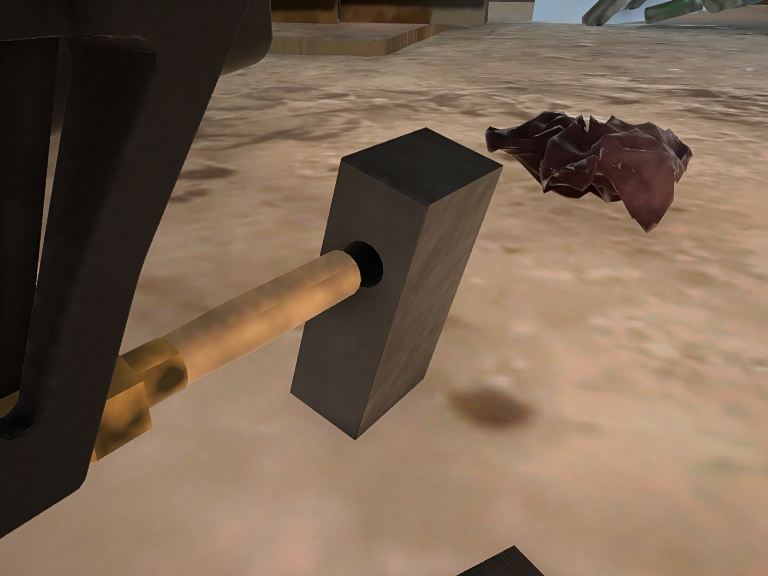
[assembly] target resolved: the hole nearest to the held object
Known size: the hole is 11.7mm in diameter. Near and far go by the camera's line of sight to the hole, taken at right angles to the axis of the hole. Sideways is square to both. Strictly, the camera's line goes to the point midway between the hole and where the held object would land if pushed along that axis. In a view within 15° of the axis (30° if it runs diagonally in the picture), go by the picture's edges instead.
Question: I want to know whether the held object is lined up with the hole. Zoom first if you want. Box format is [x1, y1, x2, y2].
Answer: [160, 150, 420, 410]
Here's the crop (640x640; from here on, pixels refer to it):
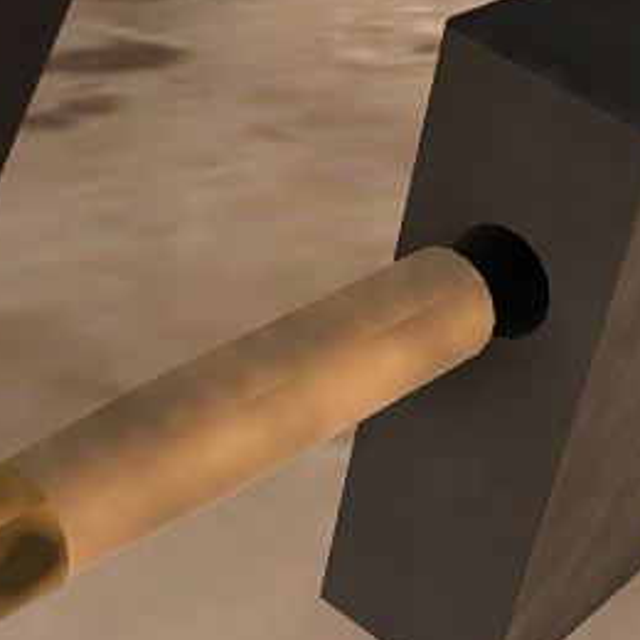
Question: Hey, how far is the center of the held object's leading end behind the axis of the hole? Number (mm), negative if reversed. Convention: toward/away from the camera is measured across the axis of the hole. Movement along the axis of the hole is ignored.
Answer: -1.5
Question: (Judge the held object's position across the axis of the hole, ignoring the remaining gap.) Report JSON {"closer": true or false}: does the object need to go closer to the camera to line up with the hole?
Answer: {"closer": false}
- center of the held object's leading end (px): (447, 302)
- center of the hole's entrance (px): (499, 281)
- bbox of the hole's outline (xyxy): [449, 223, 550, 338]
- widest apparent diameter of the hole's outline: 124 px
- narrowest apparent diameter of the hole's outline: 91 px
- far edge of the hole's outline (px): (460, 303)
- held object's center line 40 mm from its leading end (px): (105, 483)
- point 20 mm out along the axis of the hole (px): (364, 359)
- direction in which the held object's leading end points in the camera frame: [0.58, -0.35, 0.74]
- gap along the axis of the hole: 9.1 mm
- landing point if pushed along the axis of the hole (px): (505, 269)
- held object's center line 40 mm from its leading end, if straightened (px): (114, 492)
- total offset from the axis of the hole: 1.6 mm
